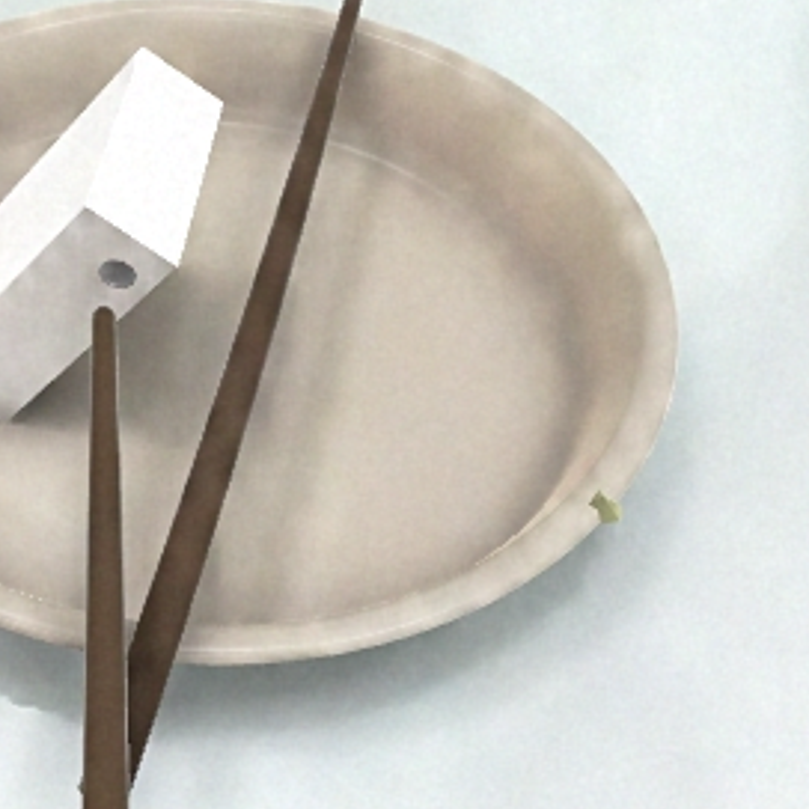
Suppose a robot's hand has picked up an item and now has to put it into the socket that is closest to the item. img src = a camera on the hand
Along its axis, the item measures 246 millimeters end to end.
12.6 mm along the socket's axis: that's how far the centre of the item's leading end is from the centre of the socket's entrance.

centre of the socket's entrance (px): (117, 274)
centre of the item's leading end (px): (103, 310)
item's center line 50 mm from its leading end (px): (105, 540)
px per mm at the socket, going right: 5.6
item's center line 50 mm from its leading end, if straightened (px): (29, 535)
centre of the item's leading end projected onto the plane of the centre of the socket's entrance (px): (119, 262)

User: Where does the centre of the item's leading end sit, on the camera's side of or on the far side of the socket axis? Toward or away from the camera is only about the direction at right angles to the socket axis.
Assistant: camera's side

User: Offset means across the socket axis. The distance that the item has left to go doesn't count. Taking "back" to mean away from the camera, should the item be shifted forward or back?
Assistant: back

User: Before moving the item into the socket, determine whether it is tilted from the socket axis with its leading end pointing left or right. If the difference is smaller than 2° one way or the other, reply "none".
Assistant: left

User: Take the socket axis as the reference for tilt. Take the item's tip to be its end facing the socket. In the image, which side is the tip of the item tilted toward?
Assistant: Left

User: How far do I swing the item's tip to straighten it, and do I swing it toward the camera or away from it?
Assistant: 3°, toward the camera
